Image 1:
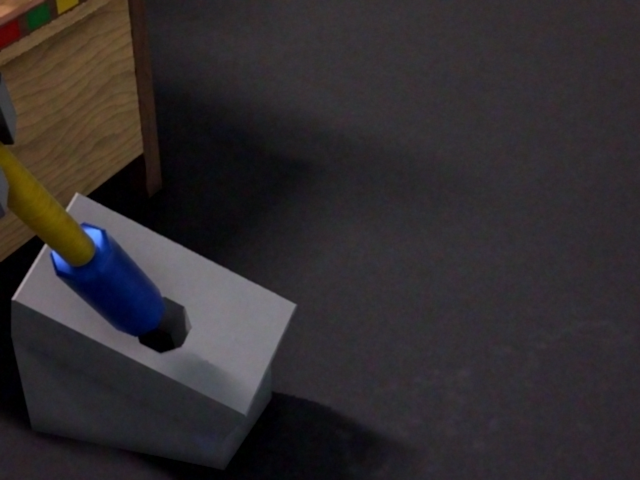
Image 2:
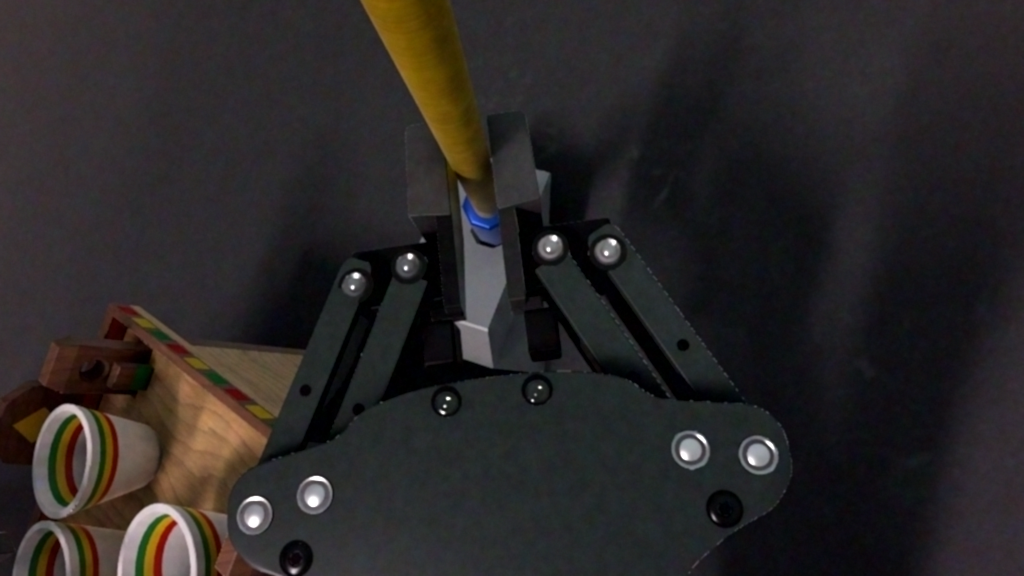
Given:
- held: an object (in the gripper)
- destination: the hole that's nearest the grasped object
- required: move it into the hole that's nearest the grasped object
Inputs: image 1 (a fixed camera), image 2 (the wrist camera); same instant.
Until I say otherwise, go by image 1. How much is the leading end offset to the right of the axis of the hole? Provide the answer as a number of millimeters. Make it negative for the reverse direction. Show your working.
Leading end at [139, 311], hole at [162, 324]
Gap along the axis ≈ 15.8 mm
Pushed straight in, it lands at [133, 327]
Its miss has a component of 25.8 px to the left
Scale that way ≈ 3.64 px/mm
Offset = 25.8 / 3.64 = 7.1 mm
Answer: -7.1

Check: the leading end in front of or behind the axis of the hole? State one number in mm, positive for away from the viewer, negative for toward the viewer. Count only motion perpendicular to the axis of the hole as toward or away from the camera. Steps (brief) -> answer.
Image 1: leading end at [139, 311], hole at [162, 324]
Image 2: leading end at [495, 223], hole at [492, 229]
Let g be the gap along the axis, d the offset away from image 1's camera, and s the offset to the right in image 1
s ≈ -7.1 mm
In image 1 it looks 0.8 mm out along the axis: 0.31 g + 0.95 d + 0.04 s = 0.8
In image 2 it looks 1.8 mm out along the axis: 0.54 g + 0.29 d + 0.79 s = 1.8
Solving: g = 15.9 mm, d = -4.0 mm
Answer: -4.0

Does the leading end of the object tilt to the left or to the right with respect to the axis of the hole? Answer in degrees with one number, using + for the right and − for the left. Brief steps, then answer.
Leading end at [139, 311]
50 mm back along its center line: [64, 236]
If it were straight, that would be at [164, 244]
The difference has a component of 95.9 px to the left
At about 4.61 px/mm, that's 95.9 / 4.61 = 20.8 mm
Its rear end leans asin(20.8 / 50) = 25° that way, so its leading end points to the right
Answer: 25
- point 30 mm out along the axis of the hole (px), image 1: [177, 291]
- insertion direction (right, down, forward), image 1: [-0.26, 0.35, 0.90]
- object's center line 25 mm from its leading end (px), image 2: [491, 212]
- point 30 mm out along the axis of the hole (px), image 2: [487, 180]
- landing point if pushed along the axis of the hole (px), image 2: [497, 247]
